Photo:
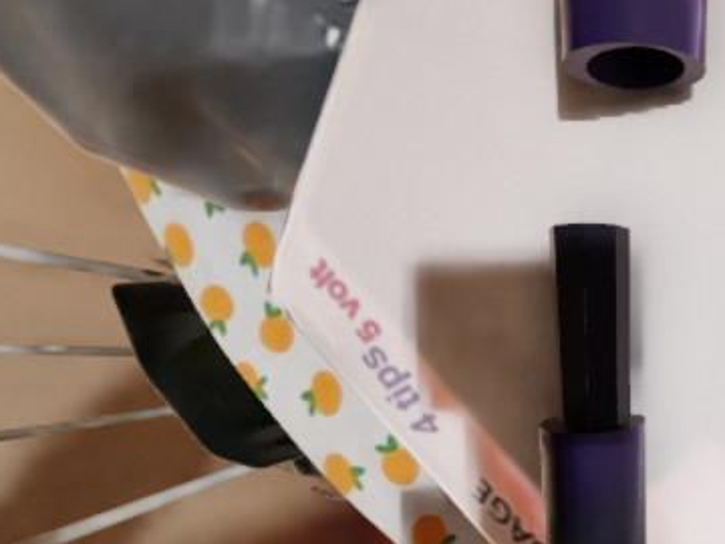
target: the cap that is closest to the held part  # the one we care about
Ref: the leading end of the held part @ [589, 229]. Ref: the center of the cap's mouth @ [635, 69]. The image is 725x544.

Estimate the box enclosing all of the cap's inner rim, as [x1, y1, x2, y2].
[586, 45, 684, 88]
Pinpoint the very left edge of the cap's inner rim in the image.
[585, 68]
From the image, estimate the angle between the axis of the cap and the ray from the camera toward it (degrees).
70
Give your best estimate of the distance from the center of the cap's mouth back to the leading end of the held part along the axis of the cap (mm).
21
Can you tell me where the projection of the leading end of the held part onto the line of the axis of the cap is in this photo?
[635, 226]
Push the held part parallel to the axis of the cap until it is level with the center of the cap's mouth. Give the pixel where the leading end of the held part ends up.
[584, 79]
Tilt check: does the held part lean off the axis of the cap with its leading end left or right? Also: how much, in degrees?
0°
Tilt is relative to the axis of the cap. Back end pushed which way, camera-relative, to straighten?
Away from the camera.
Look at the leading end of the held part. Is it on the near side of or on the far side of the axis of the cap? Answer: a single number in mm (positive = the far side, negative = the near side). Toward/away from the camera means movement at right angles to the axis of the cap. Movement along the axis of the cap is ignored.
+4
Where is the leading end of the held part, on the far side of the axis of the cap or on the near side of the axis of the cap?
Far side
